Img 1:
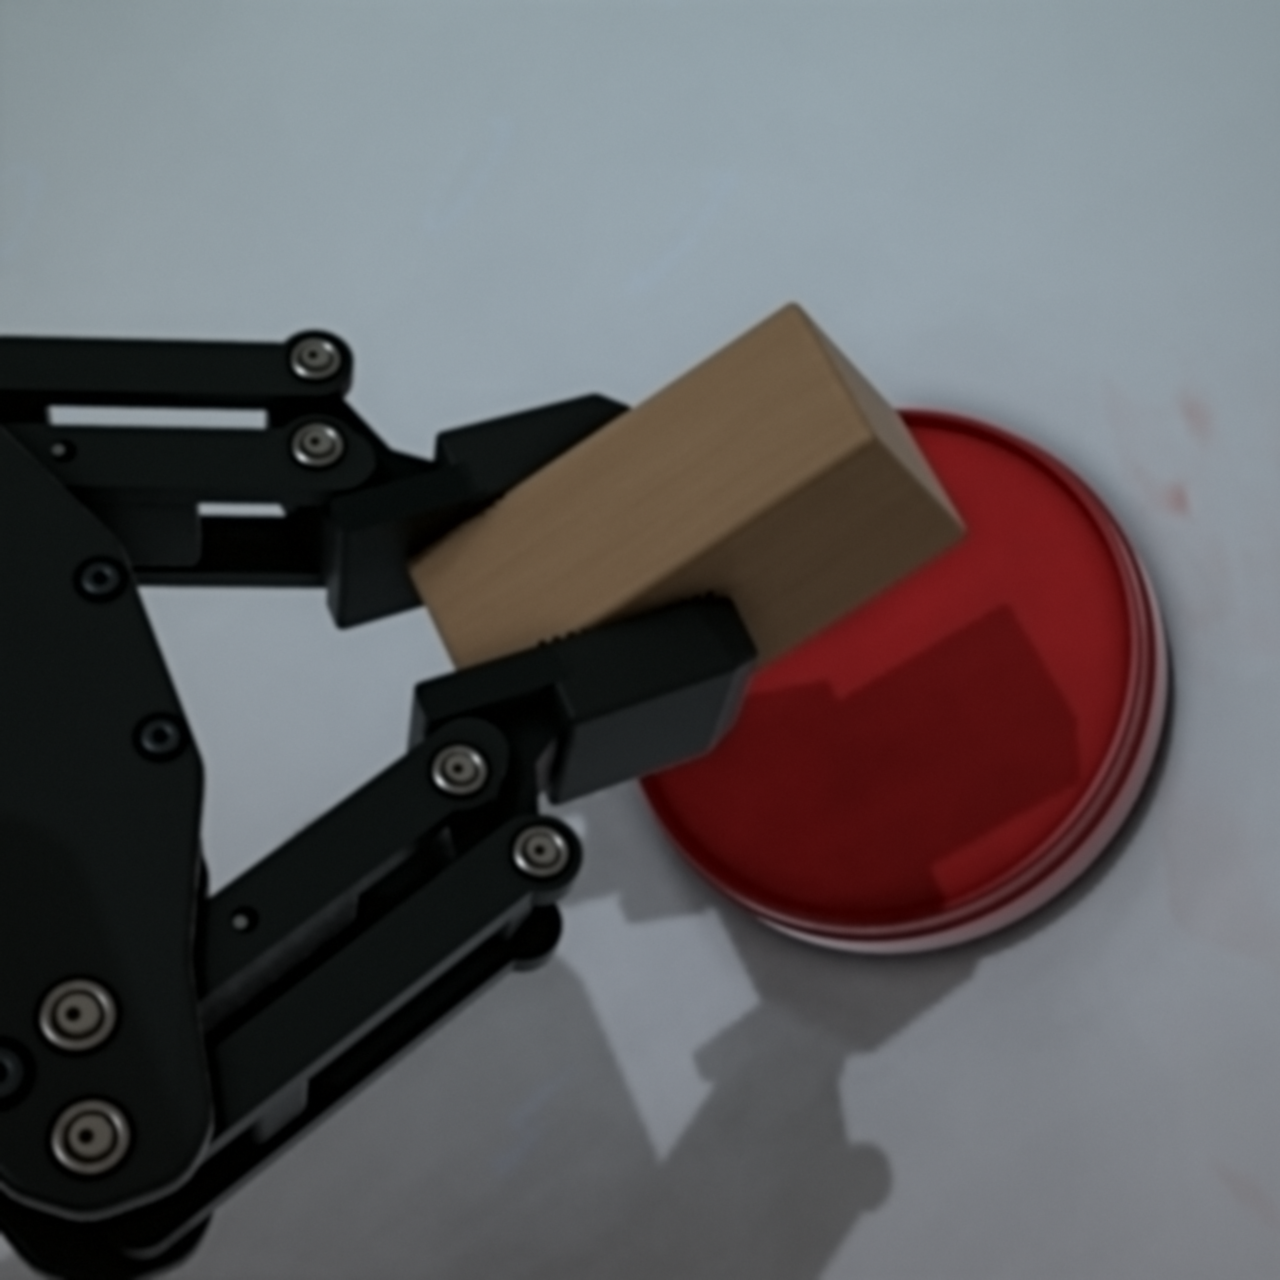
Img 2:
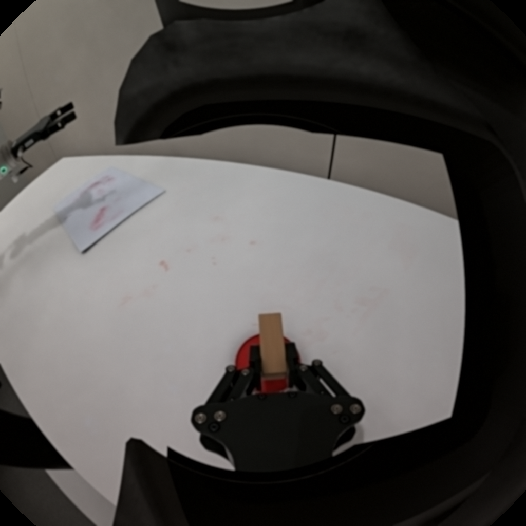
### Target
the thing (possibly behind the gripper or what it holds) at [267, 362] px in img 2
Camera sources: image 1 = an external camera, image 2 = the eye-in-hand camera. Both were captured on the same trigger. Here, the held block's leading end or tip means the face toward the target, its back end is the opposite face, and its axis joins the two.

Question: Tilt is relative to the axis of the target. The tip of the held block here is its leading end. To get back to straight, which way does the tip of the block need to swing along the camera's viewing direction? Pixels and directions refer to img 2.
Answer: Toward the camera
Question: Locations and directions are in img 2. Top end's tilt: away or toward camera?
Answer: toward
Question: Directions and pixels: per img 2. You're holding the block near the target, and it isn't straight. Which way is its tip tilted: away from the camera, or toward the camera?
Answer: away
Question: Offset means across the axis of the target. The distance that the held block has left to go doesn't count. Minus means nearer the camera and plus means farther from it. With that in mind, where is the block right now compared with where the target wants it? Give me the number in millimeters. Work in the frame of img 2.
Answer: -2.9 mm
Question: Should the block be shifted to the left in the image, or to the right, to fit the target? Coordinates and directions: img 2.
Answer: It should be shifted to the left.
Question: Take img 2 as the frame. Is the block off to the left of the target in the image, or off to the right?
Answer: It's off to the right.
